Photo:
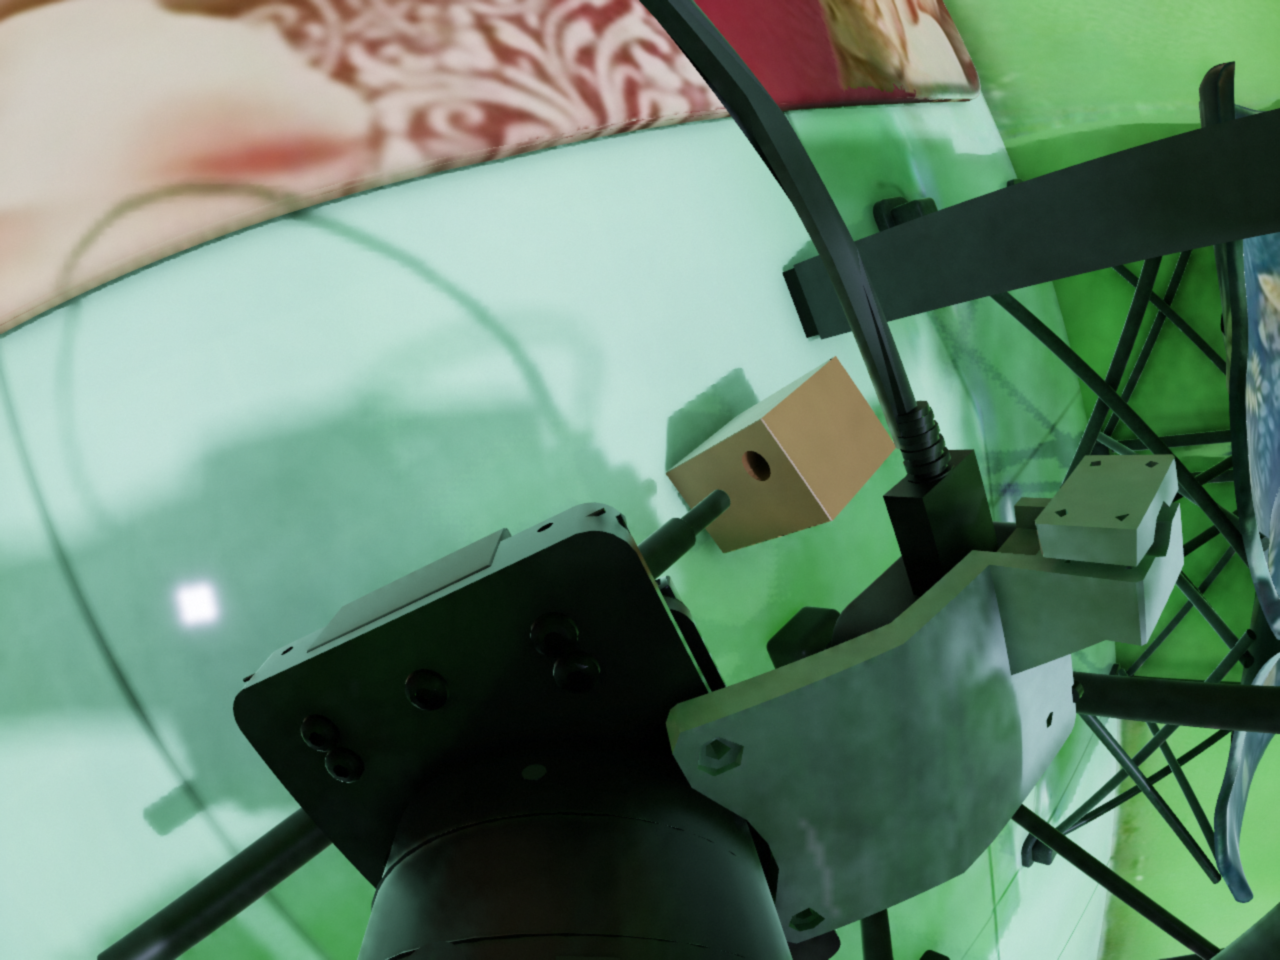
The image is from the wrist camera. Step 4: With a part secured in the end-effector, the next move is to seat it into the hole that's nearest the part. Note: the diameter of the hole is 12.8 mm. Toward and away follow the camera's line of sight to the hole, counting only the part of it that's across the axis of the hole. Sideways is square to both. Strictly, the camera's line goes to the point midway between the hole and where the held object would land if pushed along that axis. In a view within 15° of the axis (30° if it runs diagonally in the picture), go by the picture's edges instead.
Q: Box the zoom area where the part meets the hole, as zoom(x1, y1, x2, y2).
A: zoom(630, 420, 800, 590)
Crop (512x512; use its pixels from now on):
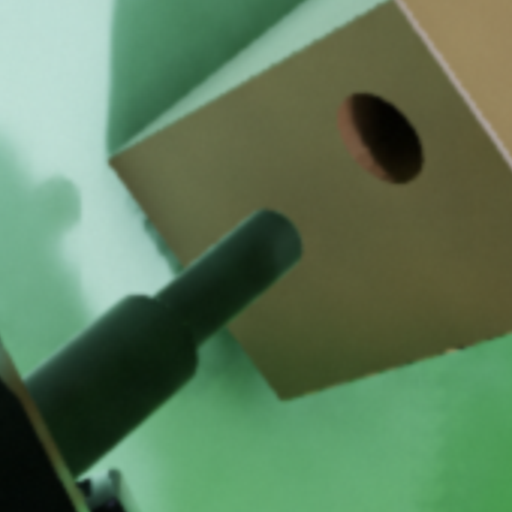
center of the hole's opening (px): [379, 138]
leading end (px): [279, 234]
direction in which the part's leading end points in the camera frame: [0.66, -0.48, 0.58]
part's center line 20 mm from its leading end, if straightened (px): [167, 334]
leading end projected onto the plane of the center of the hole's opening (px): [375, 149]
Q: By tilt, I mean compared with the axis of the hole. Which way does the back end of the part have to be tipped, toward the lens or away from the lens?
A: Away from the lens
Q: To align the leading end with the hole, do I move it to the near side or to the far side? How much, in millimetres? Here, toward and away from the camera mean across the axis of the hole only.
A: 2.0 mm to the near side
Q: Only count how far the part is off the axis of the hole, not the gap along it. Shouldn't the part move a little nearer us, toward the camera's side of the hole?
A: Yes
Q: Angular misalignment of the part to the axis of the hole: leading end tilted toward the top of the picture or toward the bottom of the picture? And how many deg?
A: 1° down
